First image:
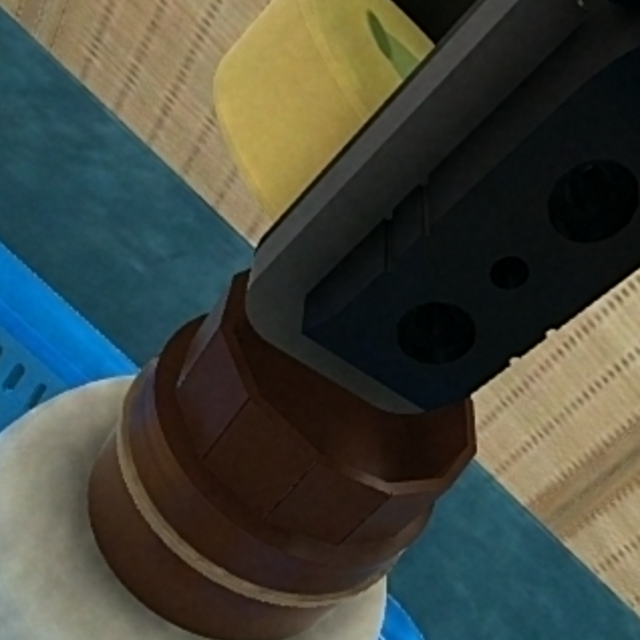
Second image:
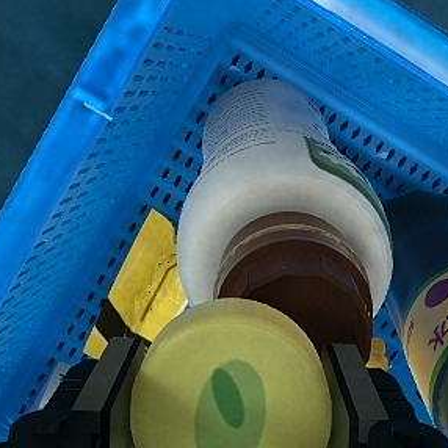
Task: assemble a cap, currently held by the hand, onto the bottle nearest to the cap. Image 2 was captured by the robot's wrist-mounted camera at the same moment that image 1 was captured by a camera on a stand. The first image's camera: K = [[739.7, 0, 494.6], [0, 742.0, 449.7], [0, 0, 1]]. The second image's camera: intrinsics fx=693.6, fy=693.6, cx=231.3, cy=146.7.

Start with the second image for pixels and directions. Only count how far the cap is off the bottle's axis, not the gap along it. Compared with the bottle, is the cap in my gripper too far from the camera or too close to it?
It's too far from the camera.

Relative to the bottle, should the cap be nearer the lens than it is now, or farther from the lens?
Nearer

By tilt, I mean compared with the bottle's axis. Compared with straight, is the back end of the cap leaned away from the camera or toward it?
Toward the camera

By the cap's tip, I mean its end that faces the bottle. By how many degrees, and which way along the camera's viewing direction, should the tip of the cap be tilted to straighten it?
10.9° toward the camera

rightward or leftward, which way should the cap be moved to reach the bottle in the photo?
rightward
